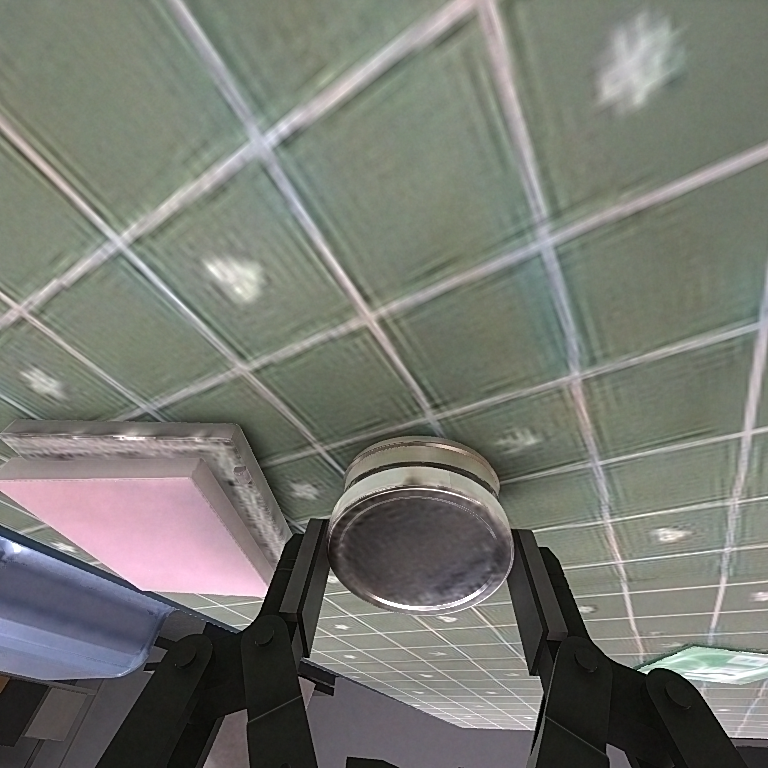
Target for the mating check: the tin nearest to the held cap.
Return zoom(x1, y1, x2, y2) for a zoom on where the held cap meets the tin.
zoom(280, 410, 560, 690)
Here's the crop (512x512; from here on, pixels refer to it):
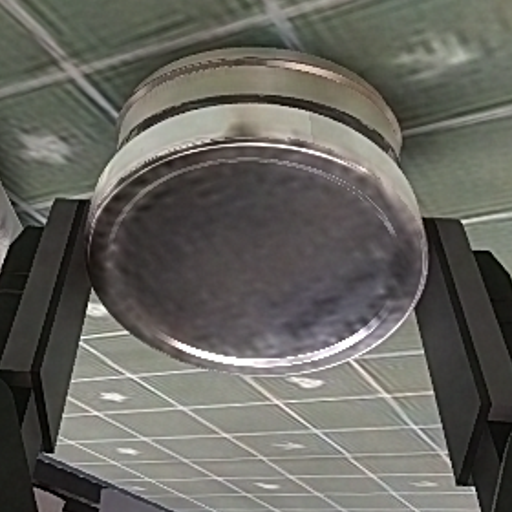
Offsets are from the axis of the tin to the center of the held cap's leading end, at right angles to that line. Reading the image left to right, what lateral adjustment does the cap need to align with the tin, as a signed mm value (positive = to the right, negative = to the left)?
+0.6 mm
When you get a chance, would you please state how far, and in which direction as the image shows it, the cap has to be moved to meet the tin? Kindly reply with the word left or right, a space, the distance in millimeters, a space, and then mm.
right 0.6 mm
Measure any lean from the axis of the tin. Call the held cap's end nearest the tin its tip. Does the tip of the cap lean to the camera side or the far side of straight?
It leans to the far side, by 16°.
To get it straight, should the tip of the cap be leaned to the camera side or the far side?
Lean it 16° to the camera side.
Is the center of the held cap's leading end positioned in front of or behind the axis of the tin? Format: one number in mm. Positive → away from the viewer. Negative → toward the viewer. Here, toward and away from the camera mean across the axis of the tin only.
-5.4
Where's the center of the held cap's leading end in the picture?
[252, 233]
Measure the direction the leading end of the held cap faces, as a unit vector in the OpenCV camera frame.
[0.07, -0.44, 0.90]
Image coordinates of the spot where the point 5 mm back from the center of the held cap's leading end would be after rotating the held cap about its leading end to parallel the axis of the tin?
[251, 257]
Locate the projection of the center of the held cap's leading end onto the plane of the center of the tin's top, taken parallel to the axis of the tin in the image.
[252, 165]
